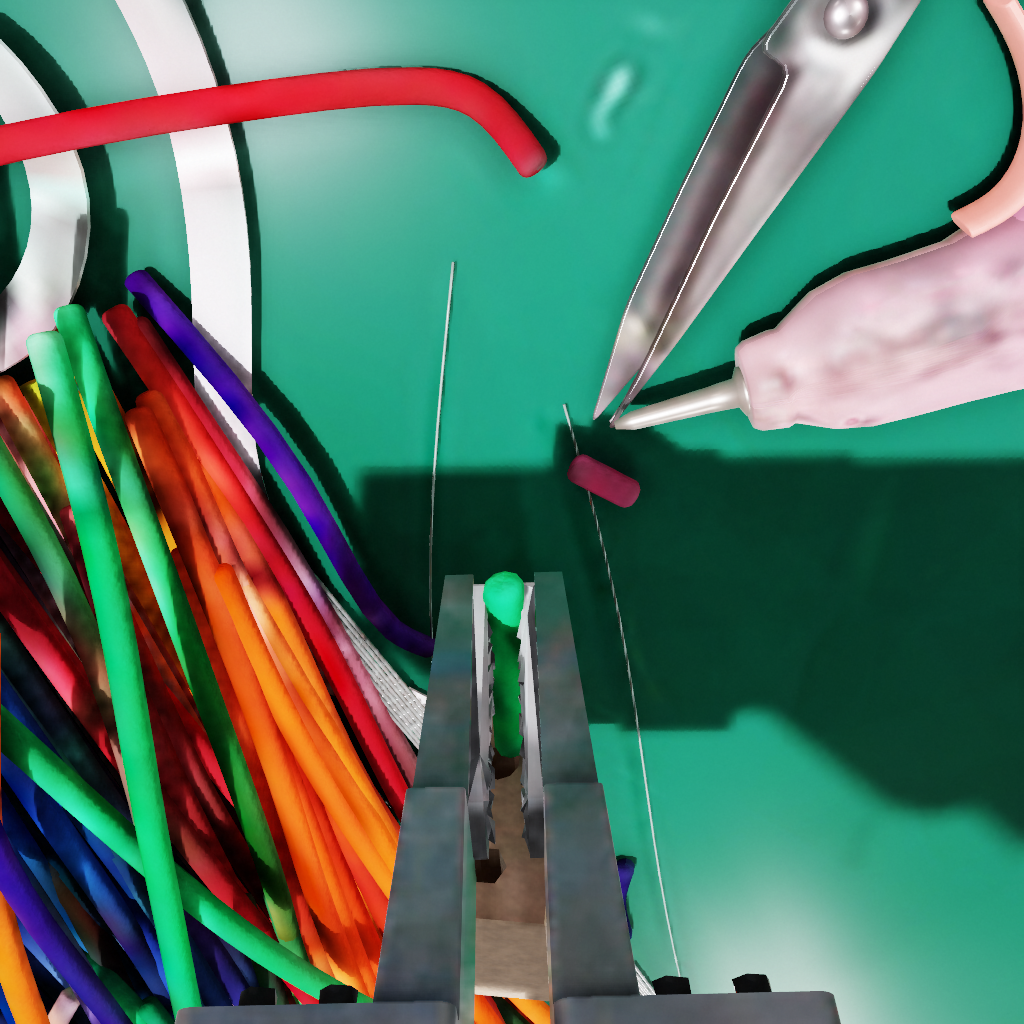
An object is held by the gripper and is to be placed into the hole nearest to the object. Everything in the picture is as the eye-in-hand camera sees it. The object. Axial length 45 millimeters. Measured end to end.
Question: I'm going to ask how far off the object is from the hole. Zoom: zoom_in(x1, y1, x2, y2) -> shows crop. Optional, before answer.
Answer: zoom_in(410, 610, 590, 790)
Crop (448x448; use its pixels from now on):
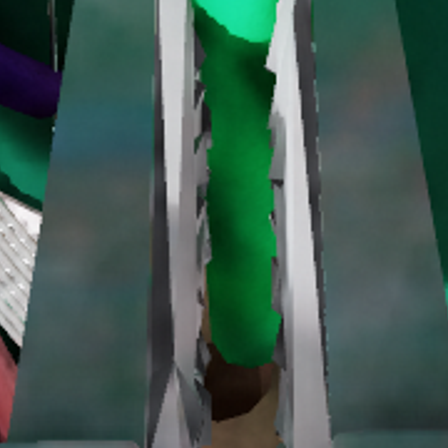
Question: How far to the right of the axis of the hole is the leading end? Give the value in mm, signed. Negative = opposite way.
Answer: +2.5
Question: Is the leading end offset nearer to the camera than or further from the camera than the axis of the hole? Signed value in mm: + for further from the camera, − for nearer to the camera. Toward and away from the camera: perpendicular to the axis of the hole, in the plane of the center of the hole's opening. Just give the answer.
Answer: +2.2
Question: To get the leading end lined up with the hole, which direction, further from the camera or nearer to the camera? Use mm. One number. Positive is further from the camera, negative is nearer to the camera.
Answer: -2.2
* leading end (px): (254, 340)
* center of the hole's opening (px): (224, 378)
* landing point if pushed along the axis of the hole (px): (255, 348)
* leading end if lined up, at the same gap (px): (223, 369)
